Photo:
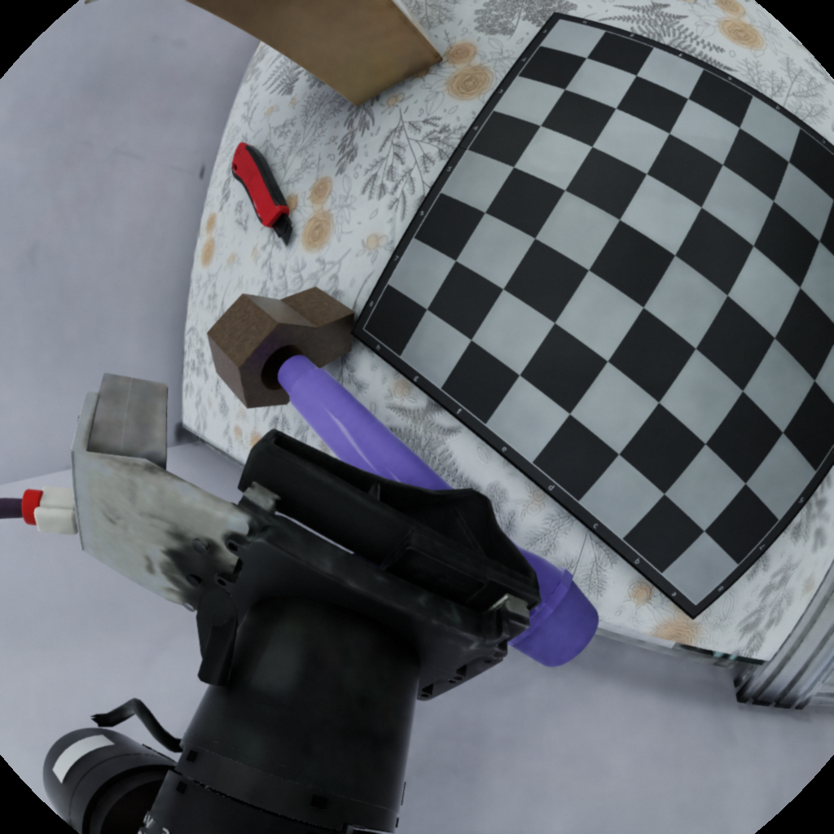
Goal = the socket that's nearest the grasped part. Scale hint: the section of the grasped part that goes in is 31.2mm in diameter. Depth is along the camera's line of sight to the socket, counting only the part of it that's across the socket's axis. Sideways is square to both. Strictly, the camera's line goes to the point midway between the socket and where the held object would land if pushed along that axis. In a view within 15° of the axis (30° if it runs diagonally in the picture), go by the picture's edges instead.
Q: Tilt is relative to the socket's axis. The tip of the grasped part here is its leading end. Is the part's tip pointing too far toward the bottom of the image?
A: No
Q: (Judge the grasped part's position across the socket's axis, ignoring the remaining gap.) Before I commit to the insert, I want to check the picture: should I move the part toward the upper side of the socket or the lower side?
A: Move it toward the lower side in the picture.
